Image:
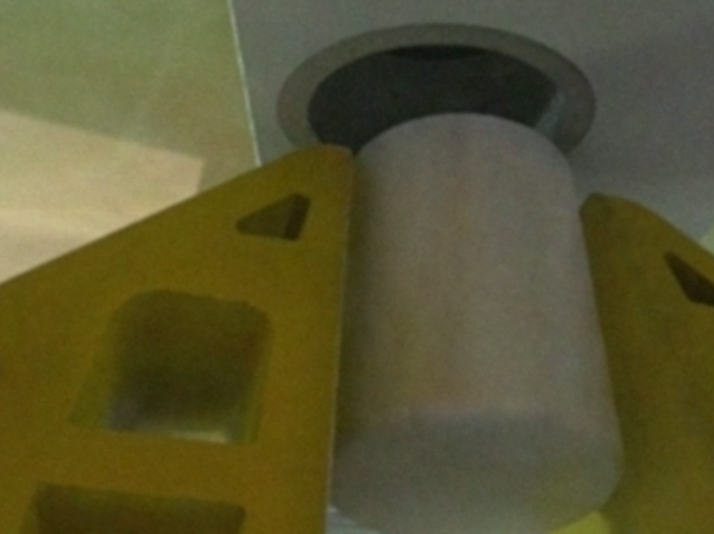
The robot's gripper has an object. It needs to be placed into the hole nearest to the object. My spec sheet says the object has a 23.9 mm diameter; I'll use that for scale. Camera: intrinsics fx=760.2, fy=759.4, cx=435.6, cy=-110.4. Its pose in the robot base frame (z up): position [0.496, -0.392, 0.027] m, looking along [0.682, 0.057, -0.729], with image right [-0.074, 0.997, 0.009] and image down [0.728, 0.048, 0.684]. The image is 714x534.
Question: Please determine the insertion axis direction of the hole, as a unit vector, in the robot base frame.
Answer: [0.00, 0.00, -1.00]

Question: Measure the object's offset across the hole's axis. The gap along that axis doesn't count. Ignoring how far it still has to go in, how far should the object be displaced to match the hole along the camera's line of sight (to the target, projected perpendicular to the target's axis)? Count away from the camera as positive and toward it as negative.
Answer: -9.4 mm

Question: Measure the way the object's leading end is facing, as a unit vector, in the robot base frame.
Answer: [0.19, 0.02, -0.98]

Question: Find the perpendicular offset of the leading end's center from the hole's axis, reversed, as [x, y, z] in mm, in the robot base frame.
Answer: [-9.2, -3.0, 0.0]

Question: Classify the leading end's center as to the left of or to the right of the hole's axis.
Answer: right

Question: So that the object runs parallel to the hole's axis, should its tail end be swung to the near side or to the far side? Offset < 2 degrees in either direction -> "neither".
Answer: far side

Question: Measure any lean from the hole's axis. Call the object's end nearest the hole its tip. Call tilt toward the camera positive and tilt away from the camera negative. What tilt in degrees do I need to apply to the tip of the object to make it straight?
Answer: +11°

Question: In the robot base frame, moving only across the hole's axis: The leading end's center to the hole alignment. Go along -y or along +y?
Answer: -y

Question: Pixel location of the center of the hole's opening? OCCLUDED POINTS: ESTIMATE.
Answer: (436, 119)

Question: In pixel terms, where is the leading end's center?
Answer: (458, 192)

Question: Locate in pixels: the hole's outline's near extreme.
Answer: (433, 43)

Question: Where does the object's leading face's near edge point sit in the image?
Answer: (457, 114)

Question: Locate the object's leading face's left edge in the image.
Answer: (344, 194)

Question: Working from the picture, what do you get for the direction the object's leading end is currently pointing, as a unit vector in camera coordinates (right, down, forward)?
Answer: [-0.01, -0.53, 0.85]

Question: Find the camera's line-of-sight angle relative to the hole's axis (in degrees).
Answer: 60

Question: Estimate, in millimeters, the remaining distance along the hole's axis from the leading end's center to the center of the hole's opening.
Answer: 3.1 mm

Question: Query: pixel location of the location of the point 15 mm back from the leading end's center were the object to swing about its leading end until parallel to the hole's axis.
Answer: (463, 353)

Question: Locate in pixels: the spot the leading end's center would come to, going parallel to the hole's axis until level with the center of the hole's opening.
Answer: (457, 164)
